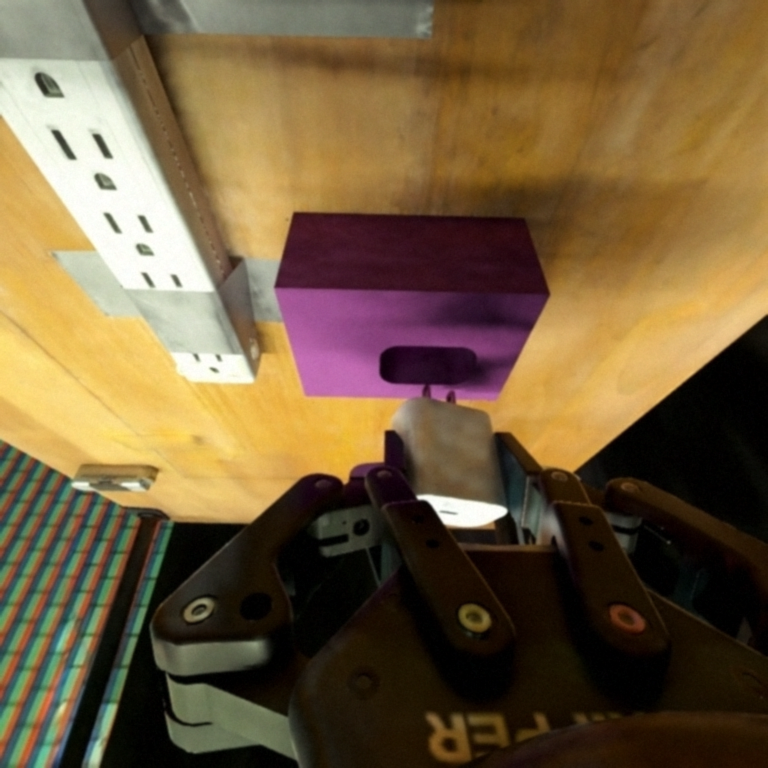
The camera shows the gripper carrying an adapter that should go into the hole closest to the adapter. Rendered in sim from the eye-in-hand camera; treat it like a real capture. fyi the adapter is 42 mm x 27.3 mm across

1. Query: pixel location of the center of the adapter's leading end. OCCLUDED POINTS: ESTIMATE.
(438, 389)
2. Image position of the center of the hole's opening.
(426, 366)
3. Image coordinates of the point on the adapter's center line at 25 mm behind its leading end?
(442, 436)
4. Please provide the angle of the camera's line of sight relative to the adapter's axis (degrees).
55°
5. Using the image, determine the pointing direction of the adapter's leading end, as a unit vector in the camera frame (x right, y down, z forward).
[0.02, -0.81, 0.59]
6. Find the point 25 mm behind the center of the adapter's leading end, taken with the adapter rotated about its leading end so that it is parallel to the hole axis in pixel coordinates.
(442, 437)
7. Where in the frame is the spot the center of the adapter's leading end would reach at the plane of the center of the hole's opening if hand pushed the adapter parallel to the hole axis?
(436, 368)
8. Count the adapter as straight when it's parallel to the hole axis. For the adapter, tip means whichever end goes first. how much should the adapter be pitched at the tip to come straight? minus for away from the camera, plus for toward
+2°
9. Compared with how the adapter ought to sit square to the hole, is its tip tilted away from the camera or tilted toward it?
Away from the camera
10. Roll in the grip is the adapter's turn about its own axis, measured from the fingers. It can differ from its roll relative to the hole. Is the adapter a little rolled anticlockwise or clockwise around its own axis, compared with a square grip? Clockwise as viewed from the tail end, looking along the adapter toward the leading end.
clockwise
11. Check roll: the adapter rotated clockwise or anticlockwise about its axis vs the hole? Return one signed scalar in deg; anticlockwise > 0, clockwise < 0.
-20
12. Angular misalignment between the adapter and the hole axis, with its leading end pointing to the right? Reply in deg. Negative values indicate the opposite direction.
0
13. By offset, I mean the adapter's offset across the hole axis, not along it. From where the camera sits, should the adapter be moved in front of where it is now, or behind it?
in front
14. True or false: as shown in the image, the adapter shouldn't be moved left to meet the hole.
False
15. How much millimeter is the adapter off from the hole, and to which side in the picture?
5 mm to the right
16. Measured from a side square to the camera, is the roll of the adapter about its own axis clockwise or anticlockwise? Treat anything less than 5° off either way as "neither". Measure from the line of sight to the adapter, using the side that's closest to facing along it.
clockwise
